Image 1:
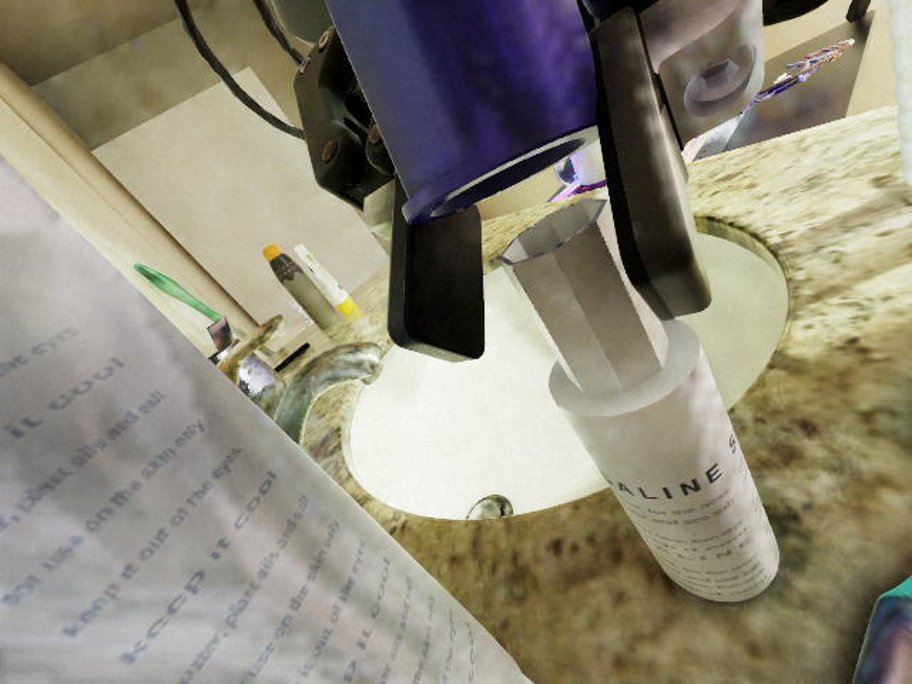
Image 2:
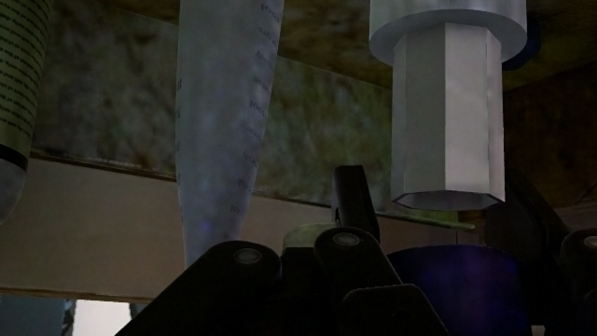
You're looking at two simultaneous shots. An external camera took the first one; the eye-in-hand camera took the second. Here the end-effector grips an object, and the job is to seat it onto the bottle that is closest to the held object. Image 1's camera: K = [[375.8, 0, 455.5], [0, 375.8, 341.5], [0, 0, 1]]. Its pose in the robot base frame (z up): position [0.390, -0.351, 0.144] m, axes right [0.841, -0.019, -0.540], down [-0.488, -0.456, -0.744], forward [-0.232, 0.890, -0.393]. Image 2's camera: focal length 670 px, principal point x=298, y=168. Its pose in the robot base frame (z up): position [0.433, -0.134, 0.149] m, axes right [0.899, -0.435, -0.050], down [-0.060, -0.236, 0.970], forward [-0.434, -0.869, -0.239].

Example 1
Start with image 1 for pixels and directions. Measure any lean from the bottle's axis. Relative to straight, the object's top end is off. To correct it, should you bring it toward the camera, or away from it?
toward

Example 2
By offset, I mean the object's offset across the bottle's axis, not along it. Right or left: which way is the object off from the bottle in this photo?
It's off to the left.

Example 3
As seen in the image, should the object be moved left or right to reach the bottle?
Right

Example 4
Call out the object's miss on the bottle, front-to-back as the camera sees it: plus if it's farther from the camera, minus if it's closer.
-10 mm

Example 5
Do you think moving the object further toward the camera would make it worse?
Yes

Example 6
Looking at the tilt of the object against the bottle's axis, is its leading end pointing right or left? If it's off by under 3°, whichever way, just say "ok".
left

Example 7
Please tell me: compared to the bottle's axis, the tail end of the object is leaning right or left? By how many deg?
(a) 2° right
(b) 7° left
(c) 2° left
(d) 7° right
d
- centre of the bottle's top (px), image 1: x=549, y=230
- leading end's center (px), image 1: x=505, y=181
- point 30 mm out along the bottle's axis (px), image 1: x=471, y=79
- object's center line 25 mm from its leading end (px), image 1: x=443, y=18
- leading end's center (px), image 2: x=441, y=273
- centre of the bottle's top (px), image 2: x=447, y=201
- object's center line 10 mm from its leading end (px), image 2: x=445, y=317
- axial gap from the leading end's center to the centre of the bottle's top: 14 mm
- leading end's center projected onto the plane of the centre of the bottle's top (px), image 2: x=441, y=210
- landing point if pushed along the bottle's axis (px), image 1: x=543, y=253
